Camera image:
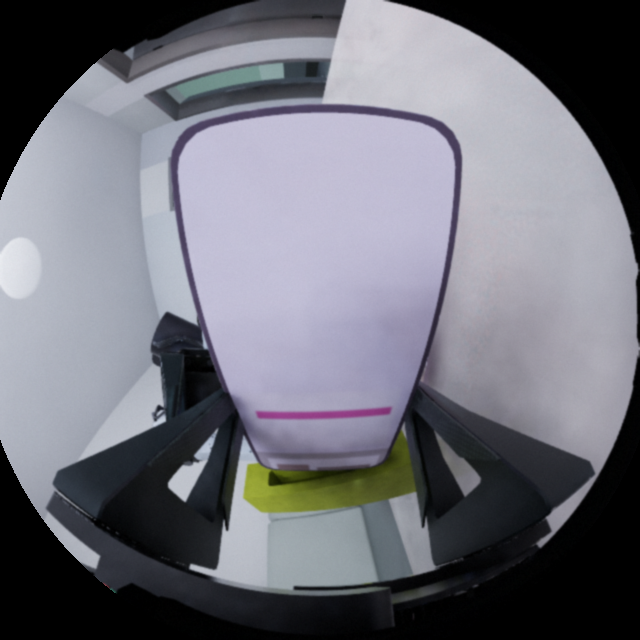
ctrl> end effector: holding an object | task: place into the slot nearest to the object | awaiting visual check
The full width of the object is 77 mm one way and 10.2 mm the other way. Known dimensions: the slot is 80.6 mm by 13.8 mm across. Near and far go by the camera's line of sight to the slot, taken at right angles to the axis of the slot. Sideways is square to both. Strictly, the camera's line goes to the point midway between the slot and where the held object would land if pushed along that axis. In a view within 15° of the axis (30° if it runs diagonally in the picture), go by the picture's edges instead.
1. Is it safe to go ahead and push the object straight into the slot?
No. Tilt the object's back end 10 deg to the left and 13 deg further from the camera, pivoting on its leading end. Turn it 6 deg anticlockwise, as seen from its back end. Shift the object 1.7 mm further from the camera. Then slide it straight in.
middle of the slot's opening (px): [325, 468]
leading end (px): [322, 464]
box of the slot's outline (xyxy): [267, 444, 388, 486]
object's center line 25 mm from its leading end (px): [322, 447]
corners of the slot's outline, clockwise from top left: [268, 470], [382, 444], [388, 460], [267, 486]
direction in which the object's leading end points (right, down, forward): [0.02, 0.86, 0.52]
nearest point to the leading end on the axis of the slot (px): [322, 462]
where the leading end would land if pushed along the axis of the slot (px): [325, 470]
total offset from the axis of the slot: 1.7 mm
